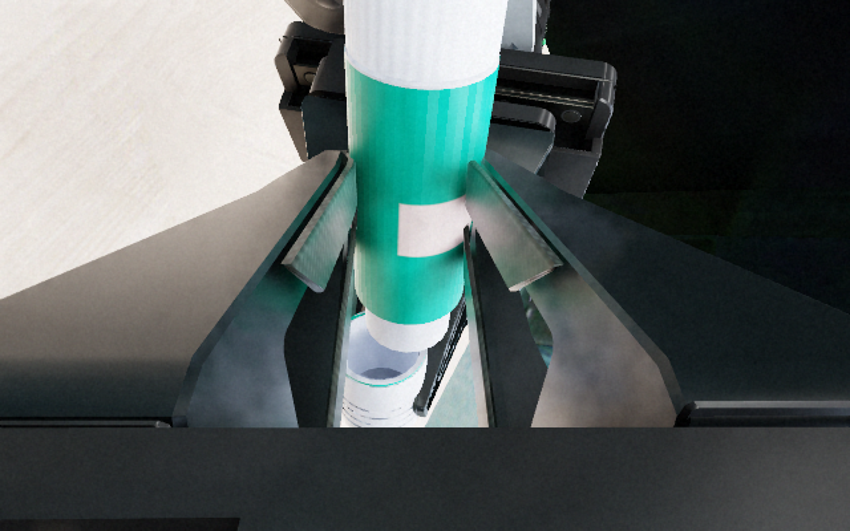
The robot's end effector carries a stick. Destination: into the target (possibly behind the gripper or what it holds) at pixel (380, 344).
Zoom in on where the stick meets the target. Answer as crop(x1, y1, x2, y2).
crop(220, 80, 640, 500)
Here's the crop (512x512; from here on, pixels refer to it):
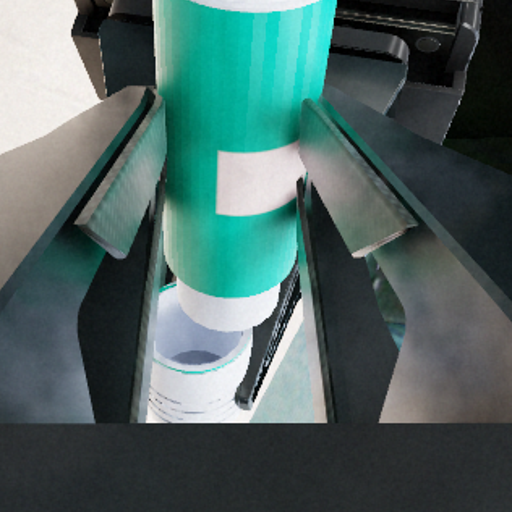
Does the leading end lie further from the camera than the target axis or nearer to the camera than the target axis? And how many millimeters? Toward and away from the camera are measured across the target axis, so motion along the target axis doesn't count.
2.6 mm nearer
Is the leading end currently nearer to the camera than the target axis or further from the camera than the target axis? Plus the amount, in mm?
2.6 mm nearer
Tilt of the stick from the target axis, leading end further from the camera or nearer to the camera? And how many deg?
0.9° nearer
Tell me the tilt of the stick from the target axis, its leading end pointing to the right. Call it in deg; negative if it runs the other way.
-0.3
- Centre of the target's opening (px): (195, 322)
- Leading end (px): (228, 289)
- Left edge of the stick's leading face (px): (176, 288)
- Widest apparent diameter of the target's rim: 101 px
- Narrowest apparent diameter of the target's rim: 82 px
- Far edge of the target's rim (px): (196, 283)
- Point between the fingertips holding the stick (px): (233, 132)
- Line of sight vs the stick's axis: 38.8°
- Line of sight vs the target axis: 35.2°
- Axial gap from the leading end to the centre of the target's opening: 14.8 mm
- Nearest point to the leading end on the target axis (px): (194, 278)
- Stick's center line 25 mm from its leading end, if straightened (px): (232, 198)
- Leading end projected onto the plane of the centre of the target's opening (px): (225, 332)
